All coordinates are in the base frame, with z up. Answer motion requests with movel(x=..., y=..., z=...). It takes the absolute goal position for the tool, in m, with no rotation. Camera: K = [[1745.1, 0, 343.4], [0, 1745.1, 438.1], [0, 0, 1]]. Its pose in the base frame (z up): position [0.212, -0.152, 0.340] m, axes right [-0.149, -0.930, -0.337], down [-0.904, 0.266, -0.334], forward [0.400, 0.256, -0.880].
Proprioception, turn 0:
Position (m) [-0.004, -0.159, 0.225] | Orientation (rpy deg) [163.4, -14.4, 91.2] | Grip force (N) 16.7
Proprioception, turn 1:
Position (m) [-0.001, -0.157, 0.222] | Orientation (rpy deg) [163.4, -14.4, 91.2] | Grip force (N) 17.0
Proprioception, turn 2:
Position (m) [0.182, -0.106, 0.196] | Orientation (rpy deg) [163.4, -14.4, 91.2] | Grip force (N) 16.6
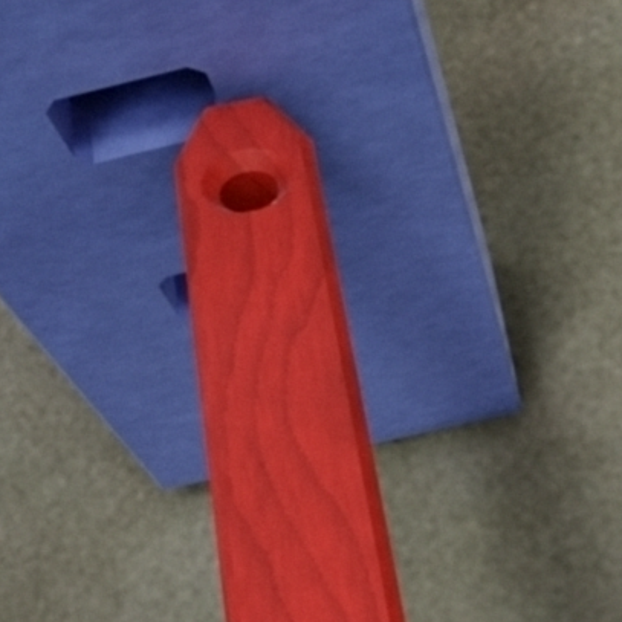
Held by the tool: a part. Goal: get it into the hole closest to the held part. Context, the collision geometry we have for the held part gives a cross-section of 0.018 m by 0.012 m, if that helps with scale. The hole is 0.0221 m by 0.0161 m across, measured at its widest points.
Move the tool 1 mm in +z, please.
movel(x=0.182, y=-0.106, z=0.197)
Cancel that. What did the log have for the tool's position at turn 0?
[-0.004, -0.159, 0.225]
